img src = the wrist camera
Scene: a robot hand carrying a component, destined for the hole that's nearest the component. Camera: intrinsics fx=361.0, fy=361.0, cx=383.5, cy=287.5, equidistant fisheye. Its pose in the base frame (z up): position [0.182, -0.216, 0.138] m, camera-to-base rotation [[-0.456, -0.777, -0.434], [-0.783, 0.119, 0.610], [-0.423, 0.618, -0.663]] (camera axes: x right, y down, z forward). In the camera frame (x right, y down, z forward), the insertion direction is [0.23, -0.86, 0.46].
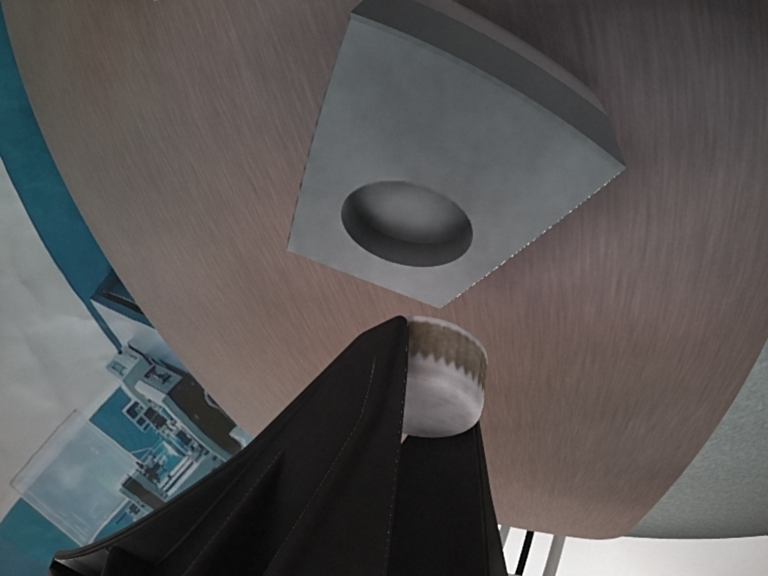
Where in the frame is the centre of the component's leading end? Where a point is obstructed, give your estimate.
(425,357)
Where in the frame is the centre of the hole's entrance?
(405,229)
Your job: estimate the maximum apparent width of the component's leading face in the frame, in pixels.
123 px
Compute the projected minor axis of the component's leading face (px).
73 px
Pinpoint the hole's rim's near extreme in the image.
(411,182)
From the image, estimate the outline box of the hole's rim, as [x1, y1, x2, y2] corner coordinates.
[340, 180, 472, 267]
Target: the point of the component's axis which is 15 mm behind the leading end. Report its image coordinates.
(414,411)
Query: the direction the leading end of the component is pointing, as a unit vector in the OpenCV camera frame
[0.23, -0.67, 0.70]
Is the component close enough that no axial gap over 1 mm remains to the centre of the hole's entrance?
No
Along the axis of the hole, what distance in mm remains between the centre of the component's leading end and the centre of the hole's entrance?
31.1 mm
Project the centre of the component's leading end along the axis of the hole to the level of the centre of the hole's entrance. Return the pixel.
(444,253)
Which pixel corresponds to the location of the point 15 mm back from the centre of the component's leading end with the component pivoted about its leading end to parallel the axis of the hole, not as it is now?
(413,417)
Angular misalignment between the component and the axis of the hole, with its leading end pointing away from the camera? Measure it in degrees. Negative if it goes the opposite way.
18
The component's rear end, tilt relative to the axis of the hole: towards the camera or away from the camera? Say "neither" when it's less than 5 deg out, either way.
Towards
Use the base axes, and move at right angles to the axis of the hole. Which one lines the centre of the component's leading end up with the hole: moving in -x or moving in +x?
+x
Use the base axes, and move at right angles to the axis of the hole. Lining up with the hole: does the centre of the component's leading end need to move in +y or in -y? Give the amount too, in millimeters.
+y, 5.0 mm
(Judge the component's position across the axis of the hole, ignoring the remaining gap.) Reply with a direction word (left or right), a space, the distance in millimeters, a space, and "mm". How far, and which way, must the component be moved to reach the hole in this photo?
left 11.9 mm
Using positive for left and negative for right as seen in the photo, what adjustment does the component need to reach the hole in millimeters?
+11.9 mm
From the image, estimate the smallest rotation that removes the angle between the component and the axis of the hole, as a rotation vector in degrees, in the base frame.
[-9, -15, -4]
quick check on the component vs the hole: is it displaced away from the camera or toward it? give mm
away from the camera, 7.2 mm
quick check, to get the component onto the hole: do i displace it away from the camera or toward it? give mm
toward the camera, 7.2 mm
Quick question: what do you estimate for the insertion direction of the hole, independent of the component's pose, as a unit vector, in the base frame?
[0.36, 0.00, -0.93]
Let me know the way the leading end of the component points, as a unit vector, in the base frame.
[0.11, 0.17, -0.98]
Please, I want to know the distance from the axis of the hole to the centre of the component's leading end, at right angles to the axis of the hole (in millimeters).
13.9 mm
